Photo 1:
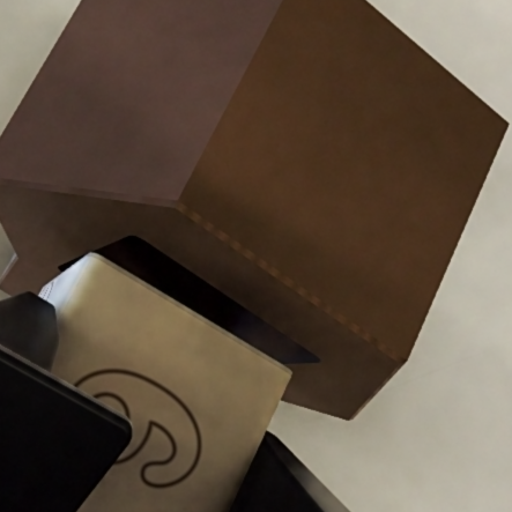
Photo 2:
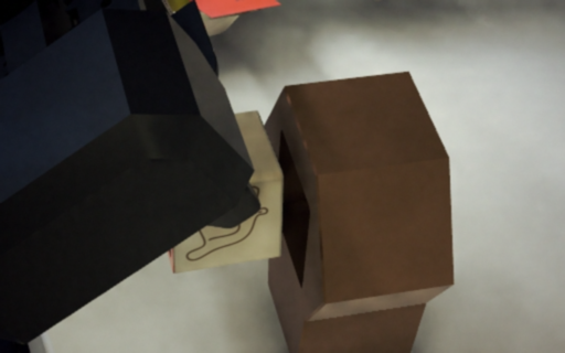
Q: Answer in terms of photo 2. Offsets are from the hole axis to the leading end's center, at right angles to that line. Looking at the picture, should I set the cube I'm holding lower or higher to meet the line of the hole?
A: lower
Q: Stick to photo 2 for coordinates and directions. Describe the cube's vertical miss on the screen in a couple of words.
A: Too far up
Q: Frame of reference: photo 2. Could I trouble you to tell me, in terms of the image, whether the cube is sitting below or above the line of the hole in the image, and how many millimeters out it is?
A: Above, 8.0 mm
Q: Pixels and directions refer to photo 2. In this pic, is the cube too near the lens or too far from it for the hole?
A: Too near
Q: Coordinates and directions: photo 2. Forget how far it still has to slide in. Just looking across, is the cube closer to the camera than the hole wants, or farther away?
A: closer
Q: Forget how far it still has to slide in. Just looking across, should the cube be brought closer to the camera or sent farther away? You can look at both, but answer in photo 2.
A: farther away
